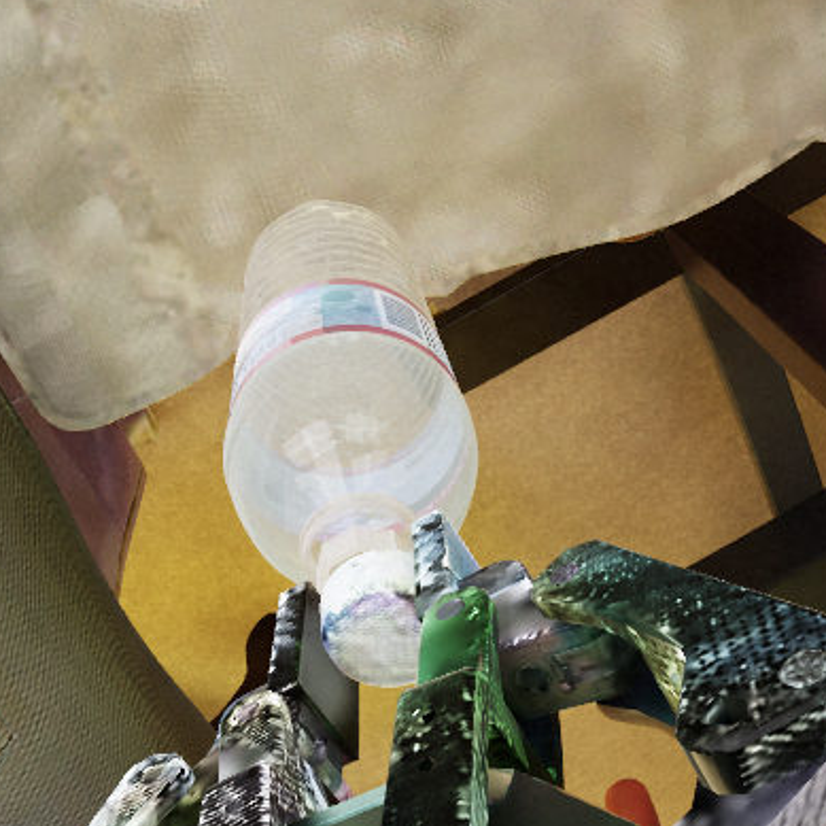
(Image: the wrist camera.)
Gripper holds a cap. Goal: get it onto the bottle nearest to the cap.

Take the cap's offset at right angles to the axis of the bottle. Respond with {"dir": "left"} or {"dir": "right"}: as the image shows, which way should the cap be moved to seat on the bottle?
{"dir": "left"}
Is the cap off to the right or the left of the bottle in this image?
The right
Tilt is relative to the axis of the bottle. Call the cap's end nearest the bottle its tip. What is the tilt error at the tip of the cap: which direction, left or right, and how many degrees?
Right, 2°
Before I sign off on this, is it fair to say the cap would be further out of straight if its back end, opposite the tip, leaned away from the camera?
No
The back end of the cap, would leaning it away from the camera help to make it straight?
Yes
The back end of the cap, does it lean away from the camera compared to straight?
No
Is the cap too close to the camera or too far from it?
Too close
